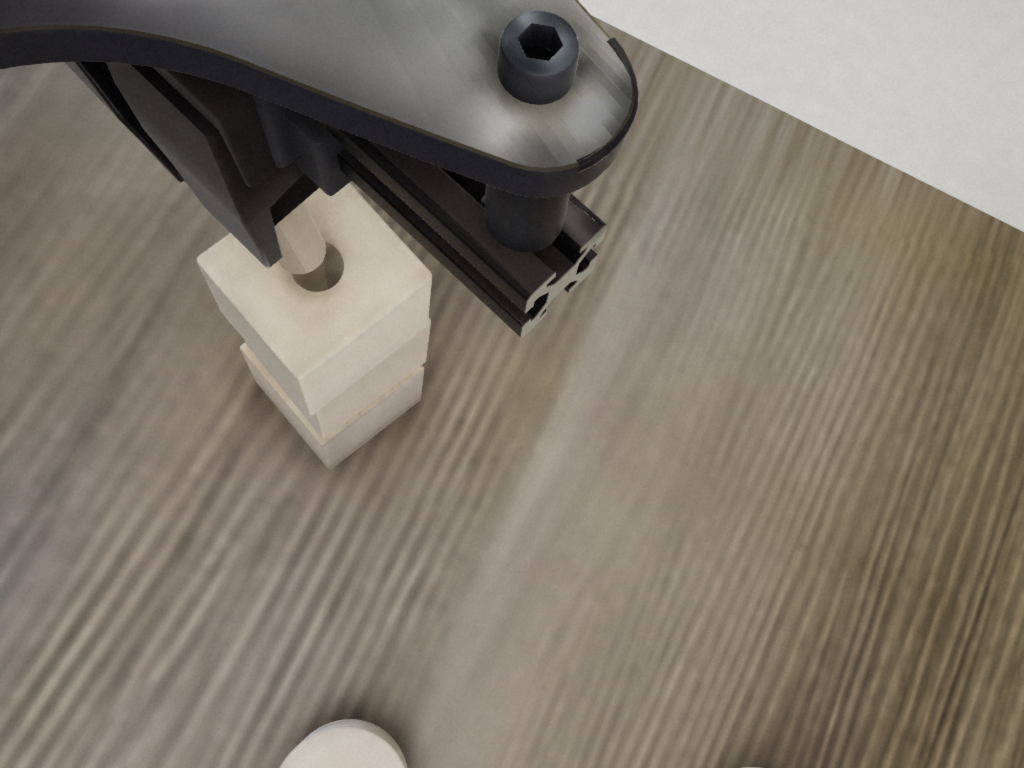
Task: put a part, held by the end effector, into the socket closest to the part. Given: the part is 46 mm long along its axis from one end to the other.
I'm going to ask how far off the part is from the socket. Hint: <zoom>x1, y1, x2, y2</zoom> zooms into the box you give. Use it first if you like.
<zoom>230, 180, 390, 340</zoom>
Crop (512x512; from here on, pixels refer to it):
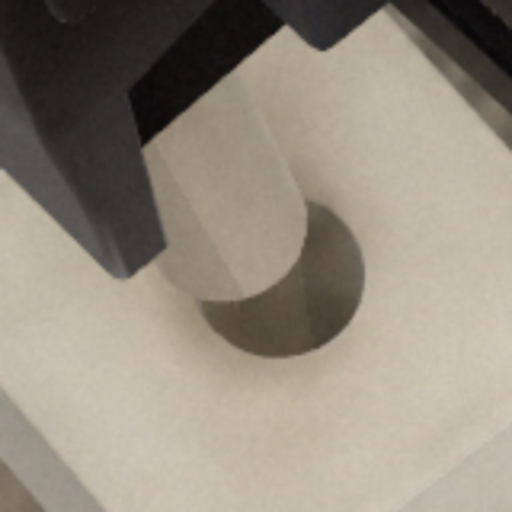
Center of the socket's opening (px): (279, 274)
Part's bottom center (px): (228, 229)
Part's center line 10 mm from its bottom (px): (185, 154)
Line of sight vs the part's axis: 24.9°
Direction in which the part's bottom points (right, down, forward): [0.00, 0.24, 0.97]

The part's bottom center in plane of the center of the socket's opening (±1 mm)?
No
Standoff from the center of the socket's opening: 4.3 mm
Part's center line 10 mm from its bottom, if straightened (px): (210, 148)
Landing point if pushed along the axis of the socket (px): (235, 261)

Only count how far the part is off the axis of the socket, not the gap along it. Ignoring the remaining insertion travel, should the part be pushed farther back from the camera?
No.

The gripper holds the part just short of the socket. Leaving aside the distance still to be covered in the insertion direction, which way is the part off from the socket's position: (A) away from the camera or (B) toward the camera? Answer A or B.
A

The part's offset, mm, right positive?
-2.2 mm
